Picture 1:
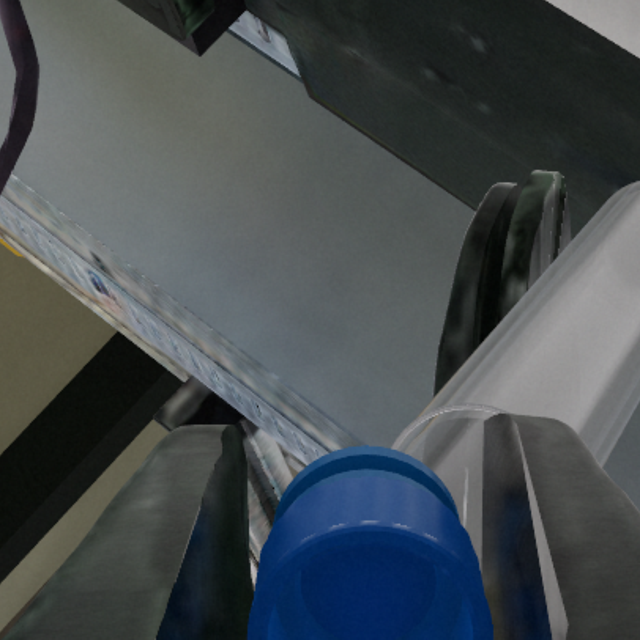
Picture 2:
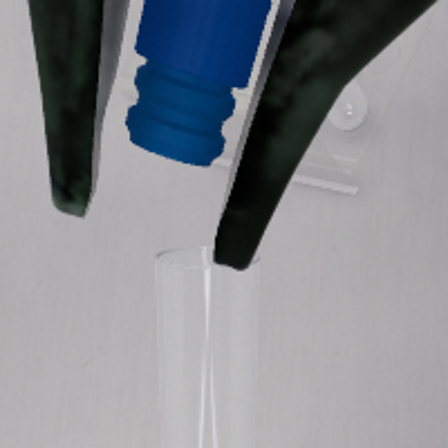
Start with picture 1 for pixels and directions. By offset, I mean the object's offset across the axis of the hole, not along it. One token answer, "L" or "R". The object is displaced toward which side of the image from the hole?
L
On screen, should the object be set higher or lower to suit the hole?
lower
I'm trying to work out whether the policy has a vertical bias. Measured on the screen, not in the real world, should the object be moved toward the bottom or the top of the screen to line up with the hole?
Bottom
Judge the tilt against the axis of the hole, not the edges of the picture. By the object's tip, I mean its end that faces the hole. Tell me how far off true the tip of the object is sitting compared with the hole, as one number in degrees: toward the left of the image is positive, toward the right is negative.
16°
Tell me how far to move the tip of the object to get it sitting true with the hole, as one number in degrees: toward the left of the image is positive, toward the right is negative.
-16°
